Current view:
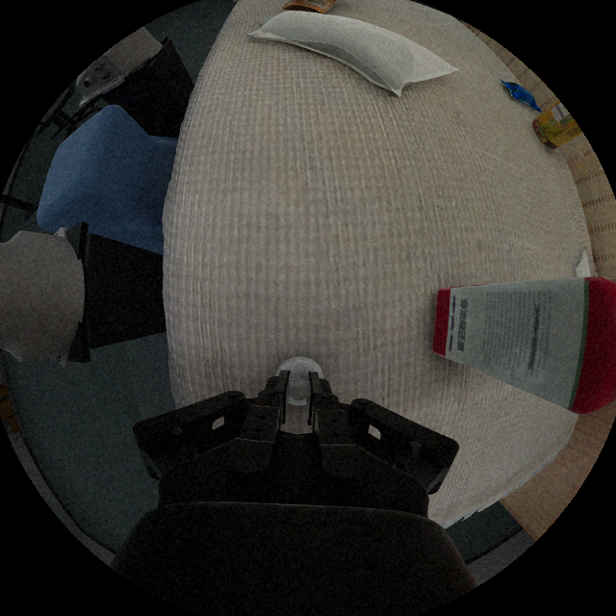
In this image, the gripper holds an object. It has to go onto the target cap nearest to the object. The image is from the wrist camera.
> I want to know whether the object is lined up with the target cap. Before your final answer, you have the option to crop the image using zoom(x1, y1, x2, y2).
zoom(250, 350, 350, 450)
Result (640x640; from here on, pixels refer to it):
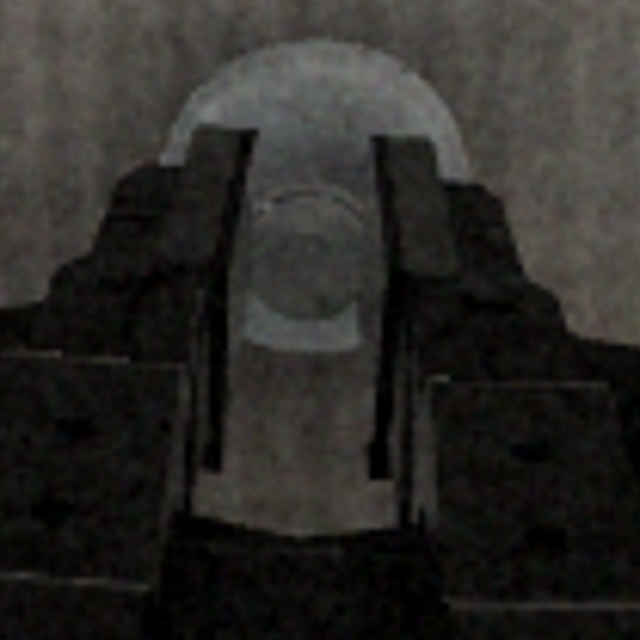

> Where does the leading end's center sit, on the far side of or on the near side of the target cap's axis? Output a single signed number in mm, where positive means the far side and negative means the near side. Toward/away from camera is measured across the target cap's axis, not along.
-0.1

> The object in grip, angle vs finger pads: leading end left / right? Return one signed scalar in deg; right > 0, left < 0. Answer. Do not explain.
1

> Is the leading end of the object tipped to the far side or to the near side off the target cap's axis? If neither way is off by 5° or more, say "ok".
Near side

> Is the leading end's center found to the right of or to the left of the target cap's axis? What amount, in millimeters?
0.1 mm left
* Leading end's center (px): (309, 231)
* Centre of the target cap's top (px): (312, 218)
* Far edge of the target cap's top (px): (299, 356)
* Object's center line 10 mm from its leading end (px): (306, 277)
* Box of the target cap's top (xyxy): [157, 71, 469, 356]
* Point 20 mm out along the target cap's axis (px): (306, 285)
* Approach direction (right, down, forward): [-0.01, -0.03, 1.00]
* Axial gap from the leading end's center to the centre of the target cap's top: 4.4 mm
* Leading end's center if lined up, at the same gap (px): (311, 232)
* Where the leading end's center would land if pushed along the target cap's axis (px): (311, 217)
